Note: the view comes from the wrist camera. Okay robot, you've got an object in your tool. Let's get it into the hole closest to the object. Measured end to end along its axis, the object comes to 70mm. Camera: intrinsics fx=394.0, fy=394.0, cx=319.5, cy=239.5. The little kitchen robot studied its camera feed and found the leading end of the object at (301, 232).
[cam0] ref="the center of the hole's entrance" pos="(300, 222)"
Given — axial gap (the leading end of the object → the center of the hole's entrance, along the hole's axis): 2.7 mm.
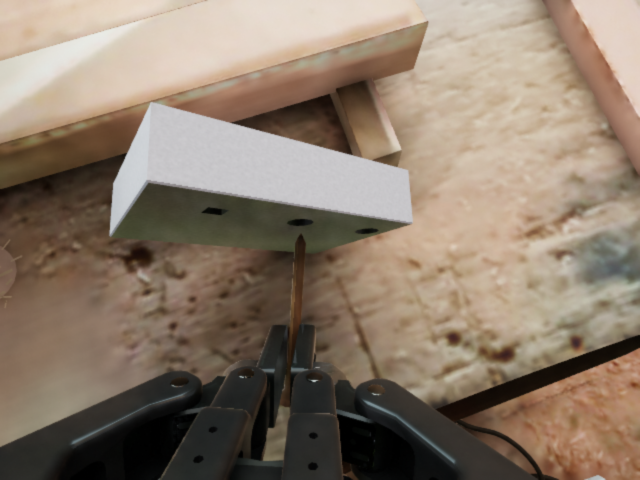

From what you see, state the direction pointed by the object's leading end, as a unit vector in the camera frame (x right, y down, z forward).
[0.07, -1.00, -0.06]

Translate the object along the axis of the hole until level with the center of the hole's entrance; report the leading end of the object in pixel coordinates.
(300, 226)

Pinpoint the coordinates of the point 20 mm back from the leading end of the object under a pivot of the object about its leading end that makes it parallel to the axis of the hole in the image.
(302, 282)

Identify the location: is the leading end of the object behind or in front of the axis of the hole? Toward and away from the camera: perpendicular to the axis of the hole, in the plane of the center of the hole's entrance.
behind

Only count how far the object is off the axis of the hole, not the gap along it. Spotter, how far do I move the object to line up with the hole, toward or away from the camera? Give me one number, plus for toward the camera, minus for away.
+5.8 mm

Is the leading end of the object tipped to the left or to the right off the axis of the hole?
right

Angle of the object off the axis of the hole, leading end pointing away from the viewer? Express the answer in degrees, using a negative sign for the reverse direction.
-16

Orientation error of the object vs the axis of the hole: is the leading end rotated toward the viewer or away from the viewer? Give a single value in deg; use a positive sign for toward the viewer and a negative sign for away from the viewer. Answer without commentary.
+16
